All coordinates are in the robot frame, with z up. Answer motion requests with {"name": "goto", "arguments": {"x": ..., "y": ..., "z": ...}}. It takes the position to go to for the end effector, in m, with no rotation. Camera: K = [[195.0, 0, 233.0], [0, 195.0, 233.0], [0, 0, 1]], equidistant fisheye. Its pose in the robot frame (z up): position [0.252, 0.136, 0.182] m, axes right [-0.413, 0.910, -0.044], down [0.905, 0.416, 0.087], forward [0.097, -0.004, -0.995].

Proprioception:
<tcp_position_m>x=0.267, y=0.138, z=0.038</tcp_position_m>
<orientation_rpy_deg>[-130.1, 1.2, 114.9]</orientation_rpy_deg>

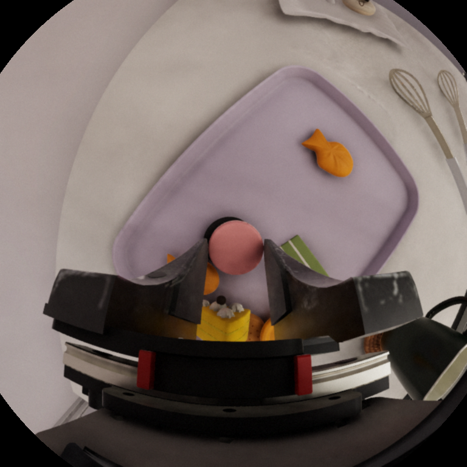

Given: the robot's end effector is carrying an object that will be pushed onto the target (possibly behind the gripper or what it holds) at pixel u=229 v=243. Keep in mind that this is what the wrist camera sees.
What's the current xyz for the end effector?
x=0.267, y=0.138, z=0.038
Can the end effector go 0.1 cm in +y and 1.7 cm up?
{"name": "goto", "arguments": {"x": 0.267, "y": 0.139, "z": 0.055}}
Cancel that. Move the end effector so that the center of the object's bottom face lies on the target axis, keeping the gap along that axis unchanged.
{"name": "goto", "arguments": {"x": 0.268, "y": 0.132, "z": 0.038}}
